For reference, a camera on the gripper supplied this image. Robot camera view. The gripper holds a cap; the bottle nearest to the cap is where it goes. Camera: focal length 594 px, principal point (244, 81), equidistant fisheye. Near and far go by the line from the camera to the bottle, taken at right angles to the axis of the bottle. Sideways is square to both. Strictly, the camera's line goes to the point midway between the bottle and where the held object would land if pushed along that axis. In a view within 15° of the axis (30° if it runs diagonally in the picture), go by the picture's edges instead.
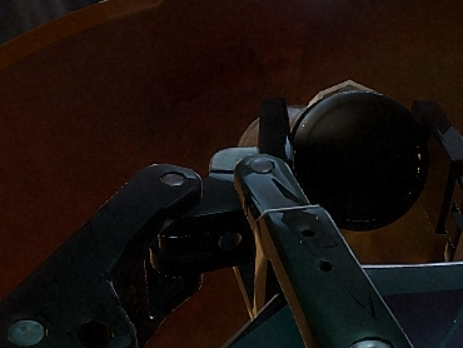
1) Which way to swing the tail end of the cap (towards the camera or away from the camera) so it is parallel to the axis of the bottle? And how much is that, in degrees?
Away, 14°

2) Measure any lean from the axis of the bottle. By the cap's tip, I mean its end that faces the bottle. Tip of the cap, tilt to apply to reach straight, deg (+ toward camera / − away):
14°

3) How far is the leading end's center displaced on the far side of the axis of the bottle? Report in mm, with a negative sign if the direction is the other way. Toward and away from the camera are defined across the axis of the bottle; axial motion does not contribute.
-18

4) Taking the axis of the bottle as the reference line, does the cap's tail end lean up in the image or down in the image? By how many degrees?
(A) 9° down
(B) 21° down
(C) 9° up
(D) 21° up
A

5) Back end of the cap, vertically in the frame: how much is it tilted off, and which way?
9°, down

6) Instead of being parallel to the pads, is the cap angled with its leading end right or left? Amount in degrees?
Left, 1°

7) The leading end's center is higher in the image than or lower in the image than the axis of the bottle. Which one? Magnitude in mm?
Lower, 8 mm

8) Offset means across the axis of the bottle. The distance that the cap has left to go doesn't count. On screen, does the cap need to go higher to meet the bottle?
Yes

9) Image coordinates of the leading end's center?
(349, 155)

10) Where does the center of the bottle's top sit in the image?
(352, 123)

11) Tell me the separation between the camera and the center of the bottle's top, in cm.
19.7 cm

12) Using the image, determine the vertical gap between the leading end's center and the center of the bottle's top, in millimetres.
28 mm

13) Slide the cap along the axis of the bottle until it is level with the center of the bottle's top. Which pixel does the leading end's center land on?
(321, 170)
